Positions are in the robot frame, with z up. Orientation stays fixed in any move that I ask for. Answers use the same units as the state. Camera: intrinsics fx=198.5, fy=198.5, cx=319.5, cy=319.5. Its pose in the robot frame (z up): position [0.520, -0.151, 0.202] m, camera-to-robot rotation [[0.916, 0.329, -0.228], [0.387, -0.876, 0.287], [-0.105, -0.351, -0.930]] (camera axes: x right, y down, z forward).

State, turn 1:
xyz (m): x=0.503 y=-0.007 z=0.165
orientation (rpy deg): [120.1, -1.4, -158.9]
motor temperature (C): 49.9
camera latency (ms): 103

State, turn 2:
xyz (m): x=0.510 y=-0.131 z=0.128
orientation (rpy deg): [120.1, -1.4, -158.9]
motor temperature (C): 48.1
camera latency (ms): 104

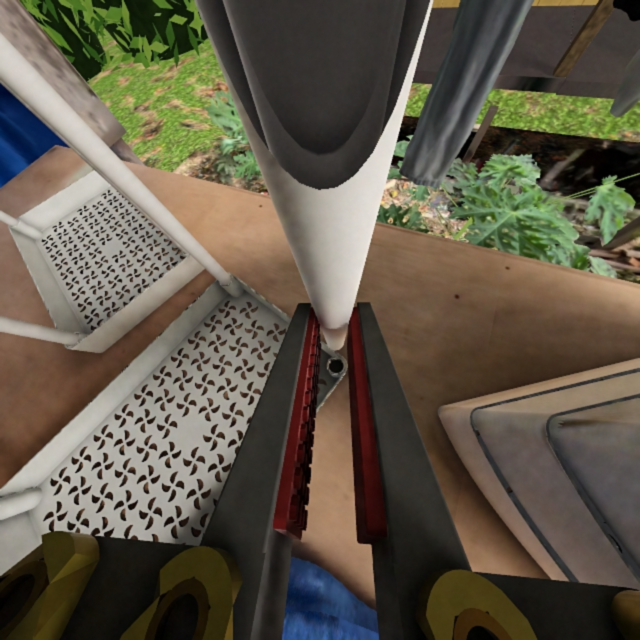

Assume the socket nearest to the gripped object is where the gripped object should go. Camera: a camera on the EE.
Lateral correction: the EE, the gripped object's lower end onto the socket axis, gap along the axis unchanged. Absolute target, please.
x=0.514 y=-0.142 z=0.128

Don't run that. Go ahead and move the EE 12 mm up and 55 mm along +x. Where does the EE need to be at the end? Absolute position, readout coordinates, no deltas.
x=0.565 y=-0.131 z=0.140

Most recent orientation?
[120.1, -1.4, -158.9]
